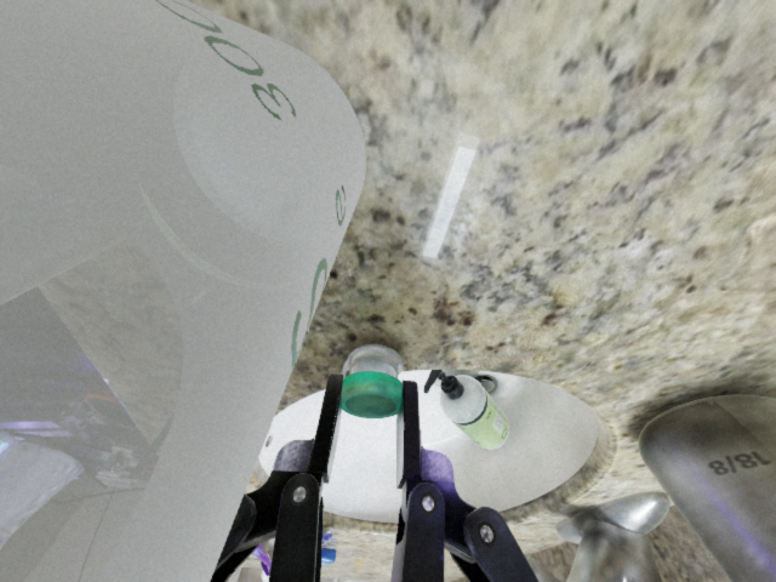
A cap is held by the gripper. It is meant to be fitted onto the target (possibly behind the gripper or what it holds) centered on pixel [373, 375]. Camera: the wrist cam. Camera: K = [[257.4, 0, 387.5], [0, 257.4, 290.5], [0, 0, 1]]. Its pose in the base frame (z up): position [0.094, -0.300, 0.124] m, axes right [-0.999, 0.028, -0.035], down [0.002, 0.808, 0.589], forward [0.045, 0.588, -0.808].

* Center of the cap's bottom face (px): (372, 387)
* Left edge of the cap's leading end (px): (340, 385)
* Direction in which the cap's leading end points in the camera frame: [0.03, -0.68, 0.73]
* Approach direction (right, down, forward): [0.03, -0.59, 0.81]
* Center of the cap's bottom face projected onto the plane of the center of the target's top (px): (374, 366)
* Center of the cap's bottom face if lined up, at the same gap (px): (371, 395)
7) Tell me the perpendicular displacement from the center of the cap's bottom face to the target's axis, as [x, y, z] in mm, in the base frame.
[0.7, 7.3, 0.0]
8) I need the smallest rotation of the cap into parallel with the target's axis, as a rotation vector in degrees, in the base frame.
[7, 0, 0]
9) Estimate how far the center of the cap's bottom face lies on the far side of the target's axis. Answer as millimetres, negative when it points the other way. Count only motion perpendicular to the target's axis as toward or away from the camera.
-7.3
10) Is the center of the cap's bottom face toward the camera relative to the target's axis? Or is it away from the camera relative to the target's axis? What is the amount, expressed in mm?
Toward, 7.3 mm
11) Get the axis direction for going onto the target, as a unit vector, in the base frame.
[0.00, 0.00, -1.00]
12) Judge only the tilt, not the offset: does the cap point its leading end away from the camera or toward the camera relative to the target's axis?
Toward
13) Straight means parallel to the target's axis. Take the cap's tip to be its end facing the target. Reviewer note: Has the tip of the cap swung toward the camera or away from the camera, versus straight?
The tip has swung 7° toward the camera.
